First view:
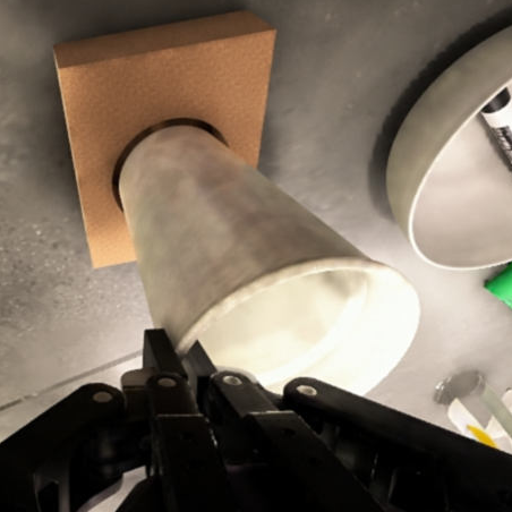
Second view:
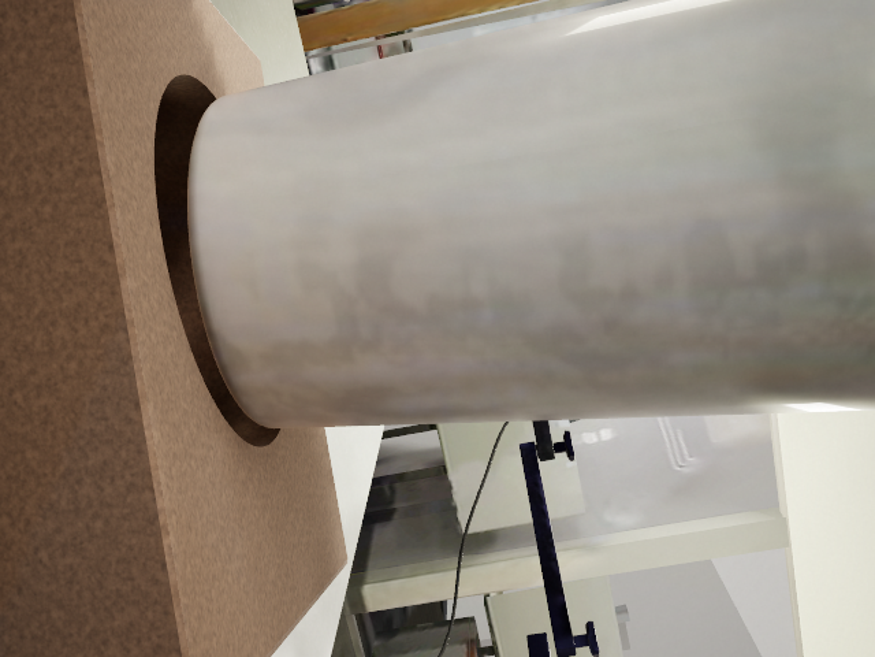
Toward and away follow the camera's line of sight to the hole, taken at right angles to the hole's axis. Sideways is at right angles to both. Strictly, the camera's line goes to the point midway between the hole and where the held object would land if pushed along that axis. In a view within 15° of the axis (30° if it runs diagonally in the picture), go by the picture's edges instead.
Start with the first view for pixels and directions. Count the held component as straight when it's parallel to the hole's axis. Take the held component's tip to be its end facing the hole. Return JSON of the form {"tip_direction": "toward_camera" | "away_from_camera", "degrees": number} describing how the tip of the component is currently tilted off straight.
{"tip_direction": "away_from_camera", "degrees": 3}
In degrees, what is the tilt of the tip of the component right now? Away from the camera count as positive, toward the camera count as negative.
+3°
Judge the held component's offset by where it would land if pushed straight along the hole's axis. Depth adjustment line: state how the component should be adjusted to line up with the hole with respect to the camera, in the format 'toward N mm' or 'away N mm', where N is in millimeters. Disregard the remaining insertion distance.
away 1.1 mm
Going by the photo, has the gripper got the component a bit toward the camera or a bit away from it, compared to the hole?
A bit toward the camera, 1.1 mm.
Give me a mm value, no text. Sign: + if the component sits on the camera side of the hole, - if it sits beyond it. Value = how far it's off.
1.1
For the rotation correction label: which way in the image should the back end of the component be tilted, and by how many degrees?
Left, 3°
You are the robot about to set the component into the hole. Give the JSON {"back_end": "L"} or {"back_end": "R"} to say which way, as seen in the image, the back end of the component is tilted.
{"back_end": "R"}
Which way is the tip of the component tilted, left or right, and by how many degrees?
Left, 3 degrees
